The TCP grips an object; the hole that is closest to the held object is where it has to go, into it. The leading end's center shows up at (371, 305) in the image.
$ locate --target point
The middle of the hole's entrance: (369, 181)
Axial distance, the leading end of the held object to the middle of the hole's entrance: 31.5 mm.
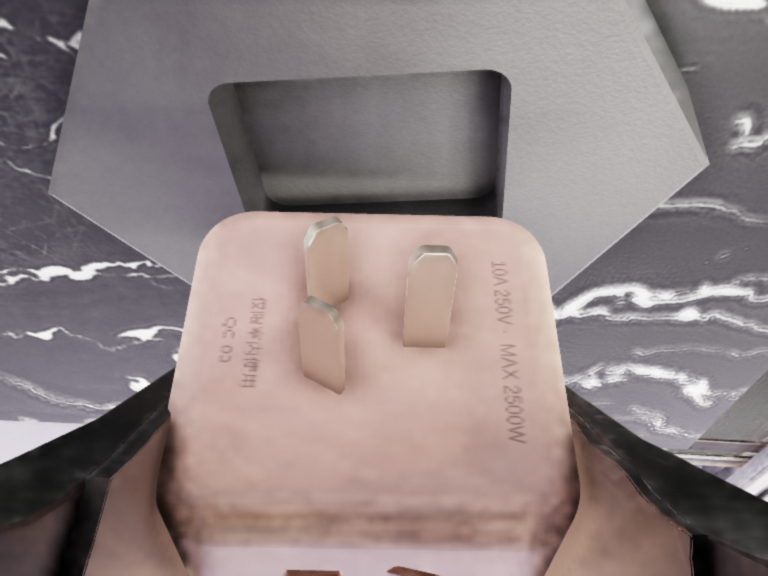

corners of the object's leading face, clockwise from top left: (228, 204), (517, 210), (479, 381), (259, 377)
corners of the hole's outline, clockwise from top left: (201, 84), (513, 68), (499, 256), (263, 264)
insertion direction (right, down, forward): [0.01, -0.83, 0.56]
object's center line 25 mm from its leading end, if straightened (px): (368, 422)
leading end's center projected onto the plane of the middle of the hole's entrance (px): (373, 182)
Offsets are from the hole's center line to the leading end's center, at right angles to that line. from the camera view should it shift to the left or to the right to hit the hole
to the left
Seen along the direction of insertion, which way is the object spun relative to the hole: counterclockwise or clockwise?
It's spun clockwise.
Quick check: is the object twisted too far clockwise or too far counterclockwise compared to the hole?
clockwise
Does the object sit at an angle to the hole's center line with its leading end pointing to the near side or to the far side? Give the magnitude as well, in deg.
5° to the far side
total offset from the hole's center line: 1 mm
